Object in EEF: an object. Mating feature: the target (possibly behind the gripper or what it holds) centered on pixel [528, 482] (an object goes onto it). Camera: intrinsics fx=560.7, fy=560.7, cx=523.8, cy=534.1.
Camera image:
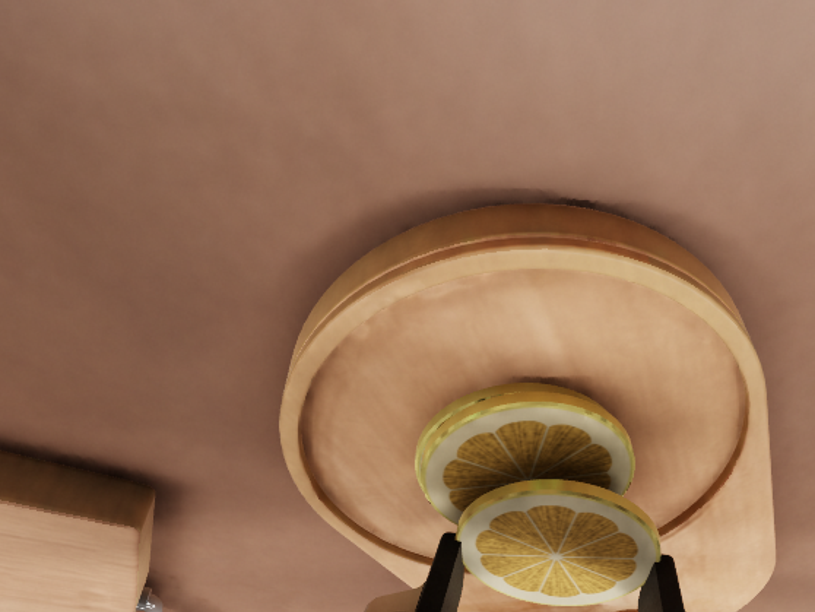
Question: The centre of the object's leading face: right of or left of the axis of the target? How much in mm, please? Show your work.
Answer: Leading end at [557, 544], target at [528, 482]
Gap along the axis ≈ 10.0 mm
Pushed straight on, it lands at [553, 516]
Its miss has a component of 21.4 px right
Scale that way ≈ 3.51 px/mm
Offset = 21.4 / 3.51 = 6.1 mm
Final answer: right, 6.1 mm
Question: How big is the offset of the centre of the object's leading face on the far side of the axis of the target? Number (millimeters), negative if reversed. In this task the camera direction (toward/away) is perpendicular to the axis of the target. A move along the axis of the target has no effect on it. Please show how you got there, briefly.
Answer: Leading end at [557, 544], target at [528, 482]
Gap along the axis ≈ 10.0 mm
Pushed straight on, it lands at [553, 516]
Its miss has a component of 36.4 px farther from the camera
Scale that way ≈ 2.09 px/mm
Offset = 36.4 / 2.09 = 17.4 mm
Final answer: 17.4
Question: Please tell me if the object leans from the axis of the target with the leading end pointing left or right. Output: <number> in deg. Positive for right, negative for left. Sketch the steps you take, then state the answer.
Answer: Leading end at [557, 544]
10 mm back along its center line: [554, 574]
If it were straight, that would be at [560, 575]
The difference has a component of 6.0 px left
At about 3.6 px/mm, that's 6.0 / 3.6 = 1.7 mm
Its rear end leans asin(1.7 / 10) = 10° that way, so its leading end points right
Final answer: 10
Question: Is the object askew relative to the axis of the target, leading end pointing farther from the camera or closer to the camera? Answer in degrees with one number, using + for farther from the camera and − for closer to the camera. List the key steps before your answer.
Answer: Leading end at [557, 544]
10 mm back along its center line: [554, 574]
If it were straight, that would be at [560, 575]
The difference has a component of 0.9 px closer to the camera
At about 1.73 px/mm, that's 0.9 / 1.73 = 0.5 mm
Its rear end leans asin(0.5 / 10) = 3° that way, so its leading end points farther from the camera
Final answer: 3
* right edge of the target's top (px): [636, 471]
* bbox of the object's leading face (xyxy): [457, 478, 660, 595]
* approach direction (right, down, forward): [-0.07, -0.83, 0.55]
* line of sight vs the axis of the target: 52 degrees
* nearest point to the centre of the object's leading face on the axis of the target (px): [531, 512]
